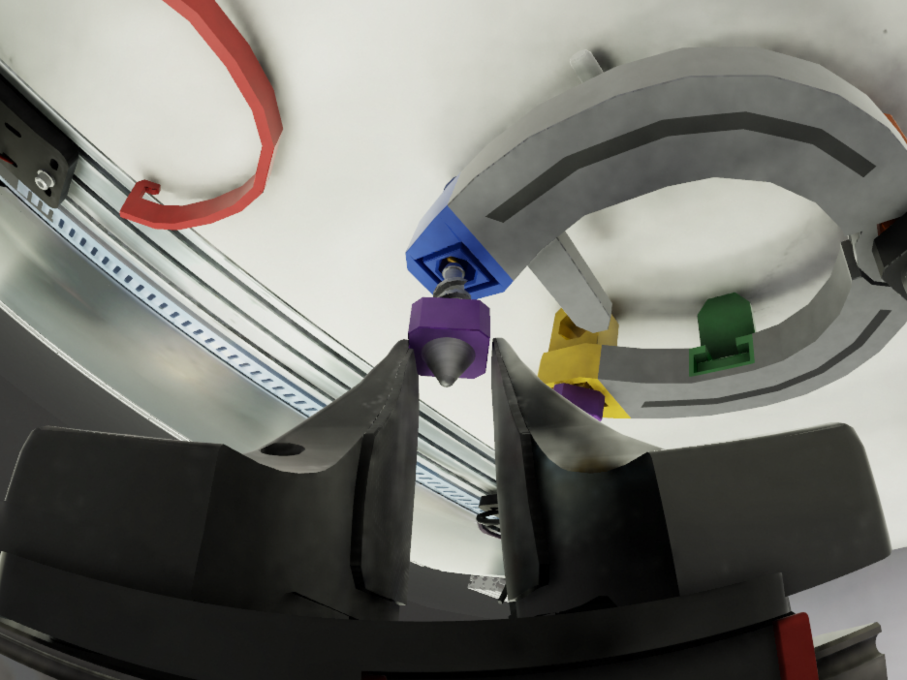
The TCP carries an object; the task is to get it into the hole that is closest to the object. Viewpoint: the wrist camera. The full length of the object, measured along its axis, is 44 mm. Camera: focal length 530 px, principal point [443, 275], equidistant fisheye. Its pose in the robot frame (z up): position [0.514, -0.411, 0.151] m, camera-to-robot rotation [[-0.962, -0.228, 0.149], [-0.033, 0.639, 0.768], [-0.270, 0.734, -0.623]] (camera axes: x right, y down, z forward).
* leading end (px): [453, 268]
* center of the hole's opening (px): [456, 271]
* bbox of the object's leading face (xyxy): [443, 260, 463, 275]
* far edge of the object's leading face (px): [451, 275]
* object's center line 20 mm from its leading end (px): [450, 315]
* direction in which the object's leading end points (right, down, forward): [0.06, -0.68, 0.73]
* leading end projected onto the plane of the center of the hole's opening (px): [455, 263]
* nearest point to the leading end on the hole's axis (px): [454, 276]
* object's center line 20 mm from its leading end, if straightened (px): [435, 318]
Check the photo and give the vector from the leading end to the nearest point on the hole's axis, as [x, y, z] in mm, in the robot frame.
[-0.4, 3.9, 0.0]
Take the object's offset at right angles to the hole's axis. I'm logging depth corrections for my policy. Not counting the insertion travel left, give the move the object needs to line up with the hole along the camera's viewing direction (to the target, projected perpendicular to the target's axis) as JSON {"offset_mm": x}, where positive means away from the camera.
{"offset_mm": 4}
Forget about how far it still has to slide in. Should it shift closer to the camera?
No
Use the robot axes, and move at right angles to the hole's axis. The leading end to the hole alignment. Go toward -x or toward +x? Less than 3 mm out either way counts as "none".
none
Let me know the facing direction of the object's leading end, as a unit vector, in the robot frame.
[0.21, 0.12, -0.97]
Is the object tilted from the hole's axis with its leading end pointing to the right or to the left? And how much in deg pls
11 degrees left
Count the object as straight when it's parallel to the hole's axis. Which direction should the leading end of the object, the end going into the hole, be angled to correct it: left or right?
right
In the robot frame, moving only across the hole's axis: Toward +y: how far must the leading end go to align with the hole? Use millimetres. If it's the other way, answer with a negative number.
4
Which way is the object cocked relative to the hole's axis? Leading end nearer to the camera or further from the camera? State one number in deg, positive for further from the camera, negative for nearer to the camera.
9
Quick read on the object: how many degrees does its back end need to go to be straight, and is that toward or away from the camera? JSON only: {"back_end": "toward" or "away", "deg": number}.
{"back_end": "away", "deg": 9}
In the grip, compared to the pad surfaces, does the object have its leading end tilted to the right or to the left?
right
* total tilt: 14 degrees
